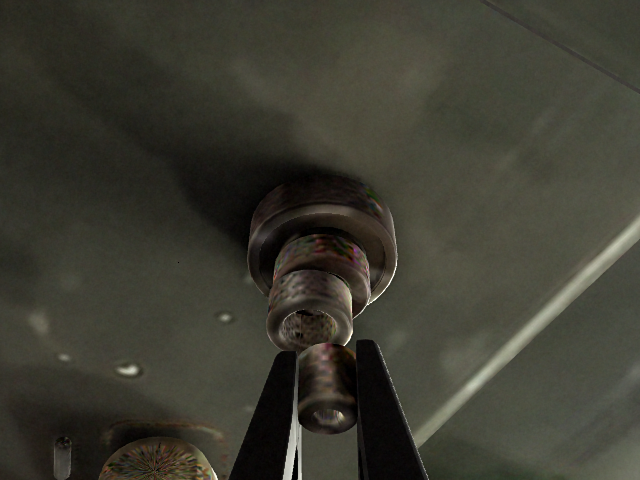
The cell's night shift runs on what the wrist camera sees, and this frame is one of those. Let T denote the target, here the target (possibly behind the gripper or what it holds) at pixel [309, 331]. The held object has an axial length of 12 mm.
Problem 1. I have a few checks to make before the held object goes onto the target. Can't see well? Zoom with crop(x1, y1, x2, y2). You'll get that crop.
crop(260, 220, 470, 430)
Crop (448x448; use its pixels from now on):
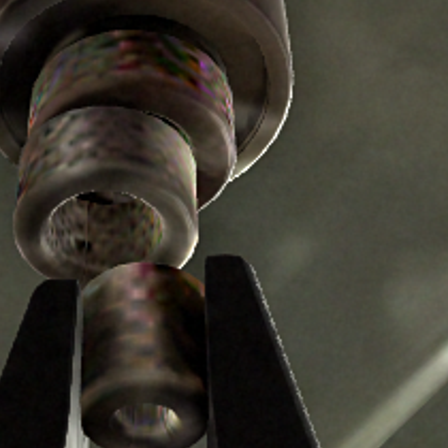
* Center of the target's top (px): (105, 238)
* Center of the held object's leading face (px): (145, 298)
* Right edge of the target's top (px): (199, 238)
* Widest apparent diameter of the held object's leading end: 133 px
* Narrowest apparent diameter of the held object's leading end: 82 px
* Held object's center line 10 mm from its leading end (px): (146, 399)
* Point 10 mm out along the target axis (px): (104, 328)
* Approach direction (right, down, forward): [0.00, -0.63, 0.77]
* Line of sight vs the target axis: 46.4 deg
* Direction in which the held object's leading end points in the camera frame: [0.00, -0.69, 0.72]
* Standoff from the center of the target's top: 4.7 mm
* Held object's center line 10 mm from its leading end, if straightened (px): (145, 393)
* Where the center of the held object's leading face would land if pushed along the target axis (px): (144, 257)

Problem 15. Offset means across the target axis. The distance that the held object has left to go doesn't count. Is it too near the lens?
No

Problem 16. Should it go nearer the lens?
Yes

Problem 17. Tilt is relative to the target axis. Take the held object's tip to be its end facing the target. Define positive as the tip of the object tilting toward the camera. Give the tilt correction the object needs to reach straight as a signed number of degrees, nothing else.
-4.5

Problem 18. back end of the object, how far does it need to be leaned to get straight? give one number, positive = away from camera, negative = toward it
-4.5°

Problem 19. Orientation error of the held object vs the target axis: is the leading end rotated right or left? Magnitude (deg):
0.1 deg left

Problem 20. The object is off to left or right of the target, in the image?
Right

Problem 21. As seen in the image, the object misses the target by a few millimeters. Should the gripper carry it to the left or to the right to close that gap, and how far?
To the left, 3.4 mm
